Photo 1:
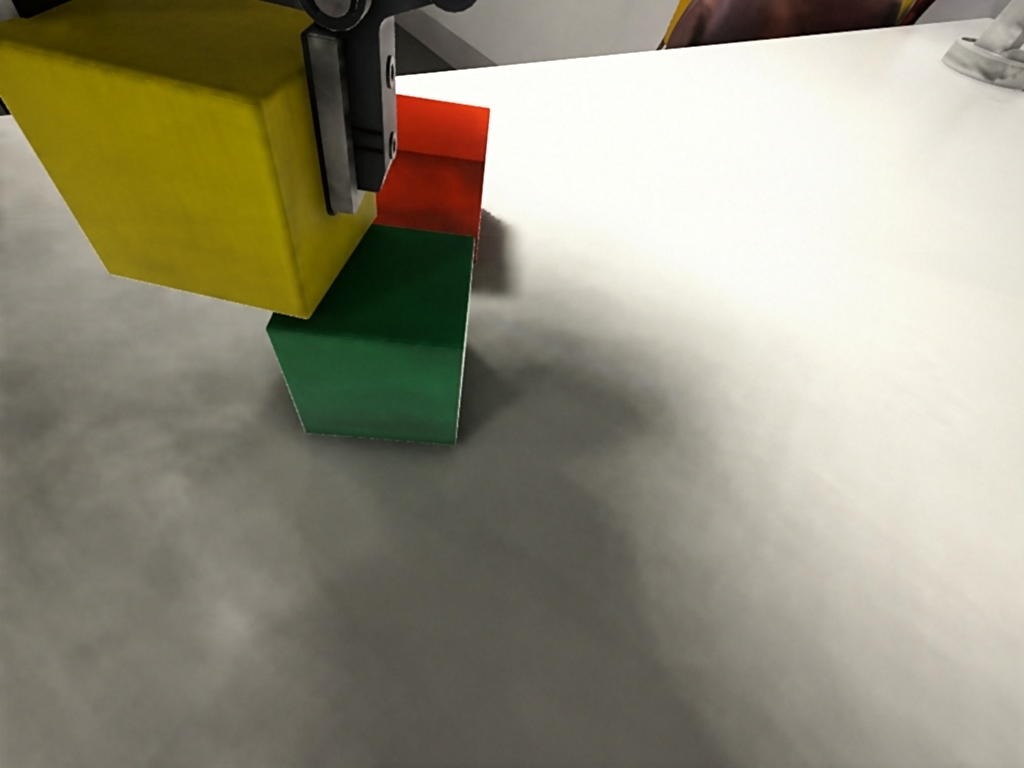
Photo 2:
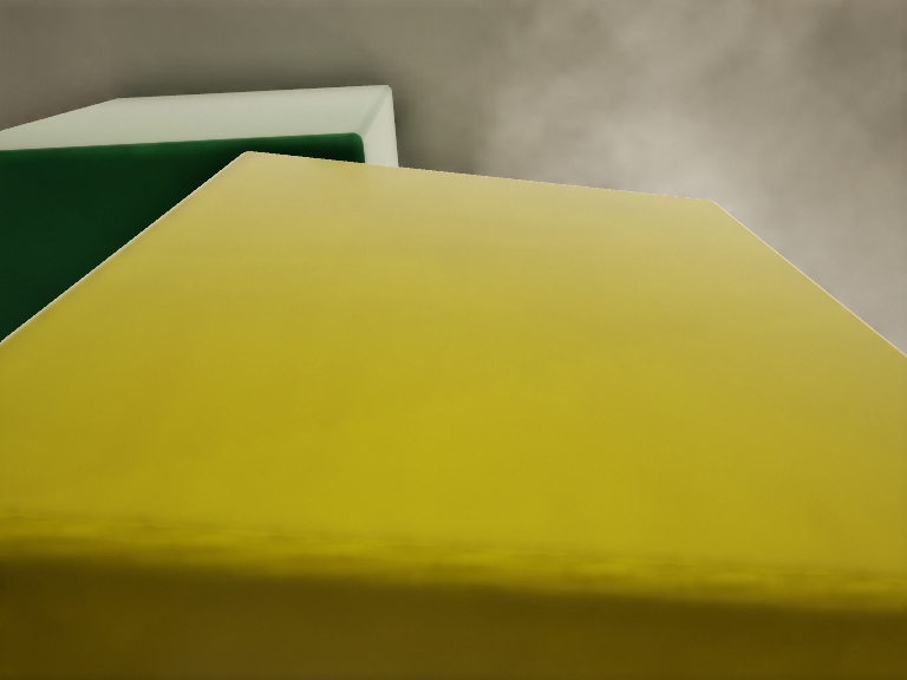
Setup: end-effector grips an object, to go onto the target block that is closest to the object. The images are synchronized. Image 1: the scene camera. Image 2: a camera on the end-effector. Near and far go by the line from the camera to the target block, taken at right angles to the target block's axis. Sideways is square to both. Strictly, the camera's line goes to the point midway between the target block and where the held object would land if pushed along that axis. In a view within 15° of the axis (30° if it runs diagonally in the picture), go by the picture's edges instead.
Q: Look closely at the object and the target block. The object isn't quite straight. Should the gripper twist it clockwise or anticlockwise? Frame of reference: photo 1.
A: anticlockwise

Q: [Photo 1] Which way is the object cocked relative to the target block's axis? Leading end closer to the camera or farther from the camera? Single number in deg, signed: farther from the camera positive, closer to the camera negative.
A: -1

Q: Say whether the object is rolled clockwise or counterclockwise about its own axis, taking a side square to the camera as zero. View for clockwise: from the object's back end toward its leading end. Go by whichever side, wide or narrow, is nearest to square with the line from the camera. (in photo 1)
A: clockwise

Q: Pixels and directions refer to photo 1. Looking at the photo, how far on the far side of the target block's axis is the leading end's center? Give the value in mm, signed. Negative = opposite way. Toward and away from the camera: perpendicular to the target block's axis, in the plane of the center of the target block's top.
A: 16

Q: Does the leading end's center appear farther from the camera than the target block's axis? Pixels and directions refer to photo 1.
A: yes

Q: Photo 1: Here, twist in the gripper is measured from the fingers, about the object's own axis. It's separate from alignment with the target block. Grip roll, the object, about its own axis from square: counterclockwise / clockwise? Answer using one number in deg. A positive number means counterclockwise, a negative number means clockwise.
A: -8

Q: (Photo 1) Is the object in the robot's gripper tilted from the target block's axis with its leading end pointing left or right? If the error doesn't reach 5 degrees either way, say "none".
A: none

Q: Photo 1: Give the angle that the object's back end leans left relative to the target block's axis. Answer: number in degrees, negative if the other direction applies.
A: -2

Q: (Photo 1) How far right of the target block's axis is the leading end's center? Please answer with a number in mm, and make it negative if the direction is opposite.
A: -30

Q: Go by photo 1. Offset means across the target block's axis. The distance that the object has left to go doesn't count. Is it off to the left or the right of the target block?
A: left
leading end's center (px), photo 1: (259, 242)
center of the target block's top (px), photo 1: (383, 275)
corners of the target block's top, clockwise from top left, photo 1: (316, 214), (476, 234), (464, 349), (262, 329)
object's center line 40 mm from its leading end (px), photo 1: (212, 79)
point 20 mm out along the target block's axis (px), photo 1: (377, 212)
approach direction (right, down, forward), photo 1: [-0.14, 0.61, 0.78]
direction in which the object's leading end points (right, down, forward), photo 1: [-0.16, 0.63, 0.76]
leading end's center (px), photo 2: (458, 373)
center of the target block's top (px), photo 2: (188, 346)
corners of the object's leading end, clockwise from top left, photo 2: (241, 147), (716, 198), (607, 528), (265, 503)
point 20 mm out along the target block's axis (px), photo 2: (114, 447)
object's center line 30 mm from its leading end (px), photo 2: (461, 578)
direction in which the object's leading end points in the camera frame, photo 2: [0.00, -0.50, 0.87]
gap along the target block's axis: 4 mm
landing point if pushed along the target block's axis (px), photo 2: (457, 357)
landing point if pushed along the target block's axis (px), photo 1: (263, 253)
